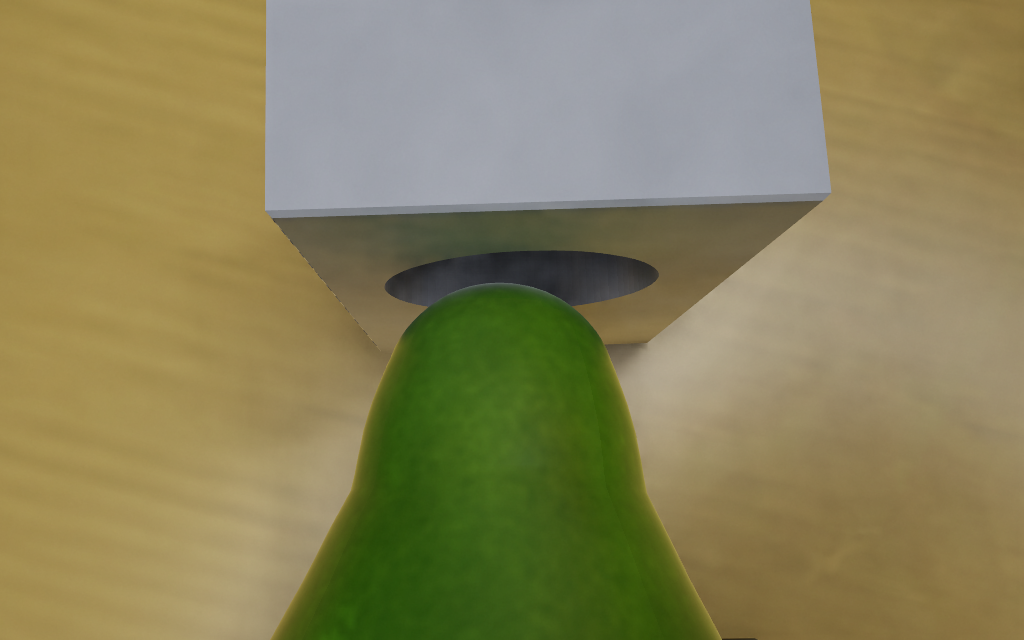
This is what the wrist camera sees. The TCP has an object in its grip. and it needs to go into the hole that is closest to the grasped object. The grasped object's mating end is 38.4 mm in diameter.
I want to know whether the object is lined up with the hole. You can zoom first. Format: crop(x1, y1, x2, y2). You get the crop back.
crop(260, 20, 880, 640)
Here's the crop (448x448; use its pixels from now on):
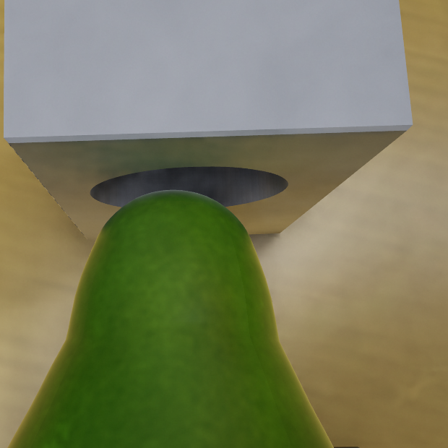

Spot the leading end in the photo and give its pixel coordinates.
(174, 196)

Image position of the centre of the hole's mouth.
(189, 191)

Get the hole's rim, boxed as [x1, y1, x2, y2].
[90, 166, 288, 210]

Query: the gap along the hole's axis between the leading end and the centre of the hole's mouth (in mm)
2.3

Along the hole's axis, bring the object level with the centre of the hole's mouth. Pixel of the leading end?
(173, 184)

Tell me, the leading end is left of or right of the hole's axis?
Left

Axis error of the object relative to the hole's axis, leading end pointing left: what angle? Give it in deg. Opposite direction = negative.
-2.9

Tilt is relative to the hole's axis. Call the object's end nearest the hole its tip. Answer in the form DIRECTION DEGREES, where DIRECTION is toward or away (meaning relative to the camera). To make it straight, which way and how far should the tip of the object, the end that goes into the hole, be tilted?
toward 5.1

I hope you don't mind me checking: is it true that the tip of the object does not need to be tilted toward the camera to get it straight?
No

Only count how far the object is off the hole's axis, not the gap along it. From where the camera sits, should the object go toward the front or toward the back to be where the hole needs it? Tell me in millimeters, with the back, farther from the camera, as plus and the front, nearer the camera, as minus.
+7.1 mm
